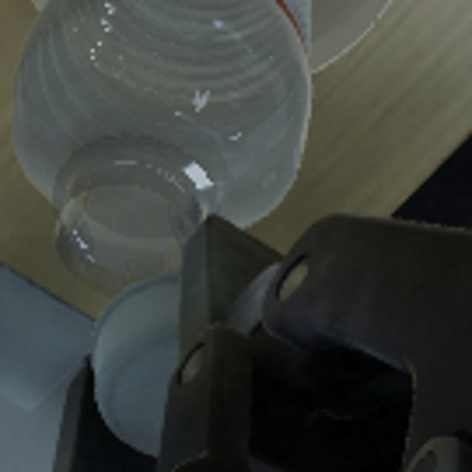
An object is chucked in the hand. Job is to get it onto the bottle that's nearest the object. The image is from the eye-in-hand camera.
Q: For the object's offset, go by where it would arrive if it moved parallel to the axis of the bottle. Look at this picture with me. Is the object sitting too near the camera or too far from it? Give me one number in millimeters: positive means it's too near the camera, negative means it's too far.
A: +3.4 mm

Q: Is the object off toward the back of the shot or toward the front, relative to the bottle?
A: Toward the front

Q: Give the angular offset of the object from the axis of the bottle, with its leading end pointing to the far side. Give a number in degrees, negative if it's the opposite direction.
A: 8

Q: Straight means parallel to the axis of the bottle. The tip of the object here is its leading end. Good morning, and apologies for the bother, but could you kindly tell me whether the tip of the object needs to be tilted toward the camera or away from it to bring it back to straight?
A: Toward

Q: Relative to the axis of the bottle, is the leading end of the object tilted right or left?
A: left

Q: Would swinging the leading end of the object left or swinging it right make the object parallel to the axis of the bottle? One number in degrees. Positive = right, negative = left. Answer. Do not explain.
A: 7
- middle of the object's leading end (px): (186, 348)
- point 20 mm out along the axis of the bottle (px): (107, 320)
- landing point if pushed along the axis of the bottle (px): (202, 244)
